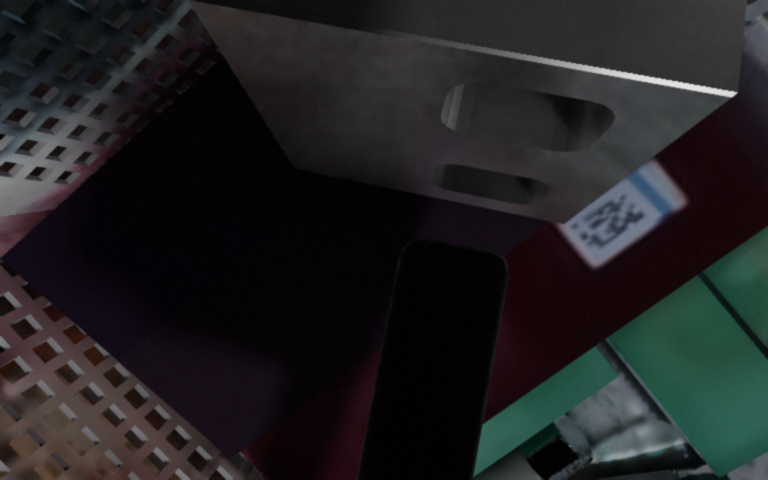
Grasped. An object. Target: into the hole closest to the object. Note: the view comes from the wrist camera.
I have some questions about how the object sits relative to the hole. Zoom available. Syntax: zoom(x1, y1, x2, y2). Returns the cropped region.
zoom(290, 70, 700, 480)
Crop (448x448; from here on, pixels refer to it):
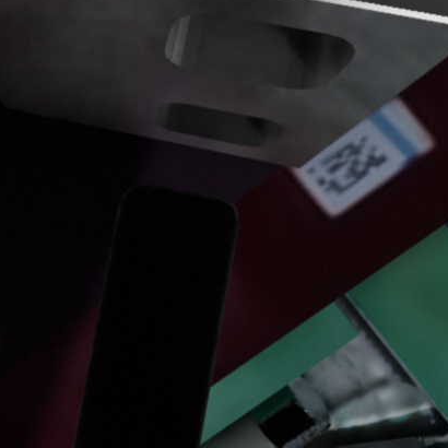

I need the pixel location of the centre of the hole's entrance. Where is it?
(215, 125)

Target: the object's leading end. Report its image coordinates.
(180, 193)

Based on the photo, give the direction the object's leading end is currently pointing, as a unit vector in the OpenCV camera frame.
[0.21, -0.96, 0.19]

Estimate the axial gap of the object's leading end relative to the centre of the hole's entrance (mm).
13.7

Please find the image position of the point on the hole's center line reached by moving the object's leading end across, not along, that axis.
(202, 191)

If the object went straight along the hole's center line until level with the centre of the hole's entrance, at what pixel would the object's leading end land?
(193, 130)

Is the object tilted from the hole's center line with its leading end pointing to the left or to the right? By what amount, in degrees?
1 degree left

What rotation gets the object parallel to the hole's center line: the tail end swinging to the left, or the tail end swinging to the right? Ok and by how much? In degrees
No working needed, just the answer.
1 degree left

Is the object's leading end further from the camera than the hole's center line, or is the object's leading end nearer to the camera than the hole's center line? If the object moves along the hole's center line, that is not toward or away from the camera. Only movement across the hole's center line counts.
Further

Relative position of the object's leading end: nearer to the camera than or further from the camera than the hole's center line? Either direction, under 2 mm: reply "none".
Further

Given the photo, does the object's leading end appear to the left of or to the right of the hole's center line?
Left

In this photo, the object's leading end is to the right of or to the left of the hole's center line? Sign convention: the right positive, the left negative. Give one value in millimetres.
-4.2

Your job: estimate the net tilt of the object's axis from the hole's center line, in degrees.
1
